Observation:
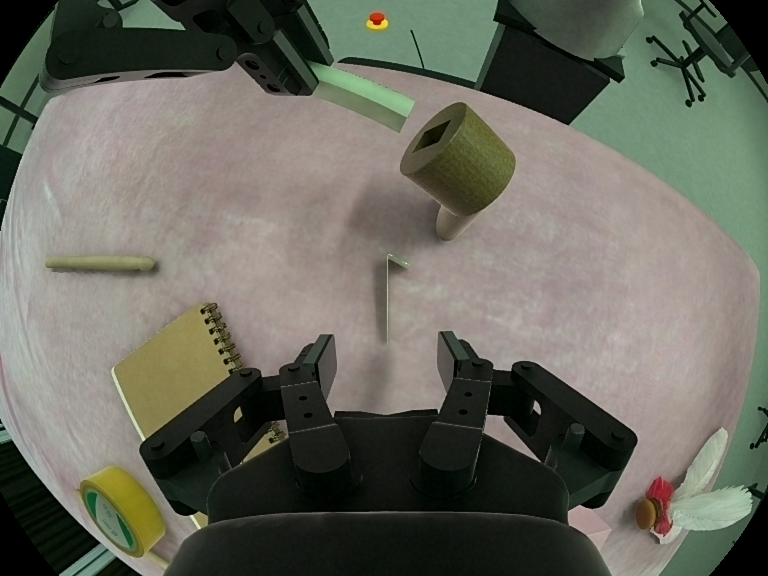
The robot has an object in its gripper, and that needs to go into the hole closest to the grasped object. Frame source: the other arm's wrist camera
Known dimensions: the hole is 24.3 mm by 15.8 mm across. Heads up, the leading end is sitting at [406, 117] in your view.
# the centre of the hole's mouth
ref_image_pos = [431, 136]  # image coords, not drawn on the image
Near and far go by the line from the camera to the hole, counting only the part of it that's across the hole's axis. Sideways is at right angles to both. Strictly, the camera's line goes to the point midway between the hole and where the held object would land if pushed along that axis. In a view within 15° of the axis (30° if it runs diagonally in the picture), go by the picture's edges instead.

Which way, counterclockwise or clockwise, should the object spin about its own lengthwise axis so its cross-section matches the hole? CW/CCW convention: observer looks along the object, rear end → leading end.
Counterclockwise
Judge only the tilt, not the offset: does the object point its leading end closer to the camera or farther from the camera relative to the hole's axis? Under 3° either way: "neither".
Closer
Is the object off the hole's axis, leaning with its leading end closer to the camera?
Yes
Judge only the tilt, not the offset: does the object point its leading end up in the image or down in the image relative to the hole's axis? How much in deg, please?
Up, 14°
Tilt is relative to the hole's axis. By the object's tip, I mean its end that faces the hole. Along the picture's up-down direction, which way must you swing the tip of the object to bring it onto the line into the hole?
Downward
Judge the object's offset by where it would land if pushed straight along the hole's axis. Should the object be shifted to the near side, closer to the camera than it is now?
No
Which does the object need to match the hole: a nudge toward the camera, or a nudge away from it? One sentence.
It needs a nudge away from the camera.
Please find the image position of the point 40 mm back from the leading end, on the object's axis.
[328, 86]
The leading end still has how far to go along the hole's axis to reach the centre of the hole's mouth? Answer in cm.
1.70 cm
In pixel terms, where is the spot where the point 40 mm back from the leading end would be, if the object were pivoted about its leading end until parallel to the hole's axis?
[336, 67]
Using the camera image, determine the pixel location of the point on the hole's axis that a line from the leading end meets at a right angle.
[405, 115]
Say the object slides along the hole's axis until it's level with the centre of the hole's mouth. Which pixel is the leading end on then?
[433, 139]
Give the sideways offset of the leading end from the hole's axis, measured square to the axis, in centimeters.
0.67 cm
